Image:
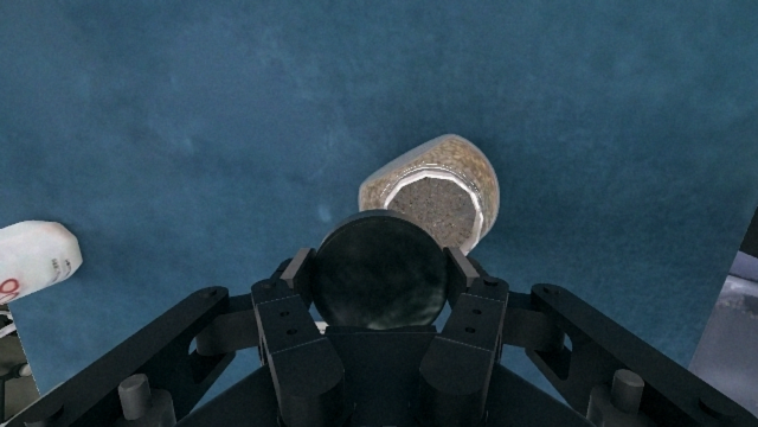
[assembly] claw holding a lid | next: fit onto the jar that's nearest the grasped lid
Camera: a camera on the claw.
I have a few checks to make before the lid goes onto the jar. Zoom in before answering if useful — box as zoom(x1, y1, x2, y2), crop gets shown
zoom(310, 20, 630, 340)
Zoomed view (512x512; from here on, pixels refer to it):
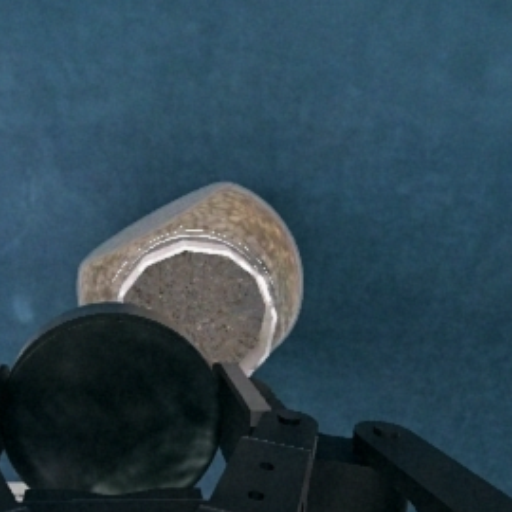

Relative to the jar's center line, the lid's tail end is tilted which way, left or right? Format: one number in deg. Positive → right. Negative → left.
+6

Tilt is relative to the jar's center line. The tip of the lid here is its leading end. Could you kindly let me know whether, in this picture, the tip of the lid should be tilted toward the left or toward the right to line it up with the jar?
The tip should be tilted toward the right.

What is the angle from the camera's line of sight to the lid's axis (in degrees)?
24°

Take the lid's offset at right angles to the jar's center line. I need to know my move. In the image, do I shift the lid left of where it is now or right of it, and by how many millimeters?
Right of it, 26.4 mm

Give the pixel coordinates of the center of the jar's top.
(193, 326)

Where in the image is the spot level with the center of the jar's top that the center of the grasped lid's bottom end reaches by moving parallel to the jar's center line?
(118, 362)

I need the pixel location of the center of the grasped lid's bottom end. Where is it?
(110, 401)

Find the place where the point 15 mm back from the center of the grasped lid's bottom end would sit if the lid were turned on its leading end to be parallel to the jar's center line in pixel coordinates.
(105, 427)

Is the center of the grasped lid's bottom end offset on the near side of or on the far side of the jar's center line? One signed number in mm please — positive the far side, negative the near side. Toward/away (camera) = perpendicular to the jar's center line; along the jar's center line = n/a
+14.7

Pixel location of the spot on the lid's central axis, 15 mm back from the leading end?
(111, 424)
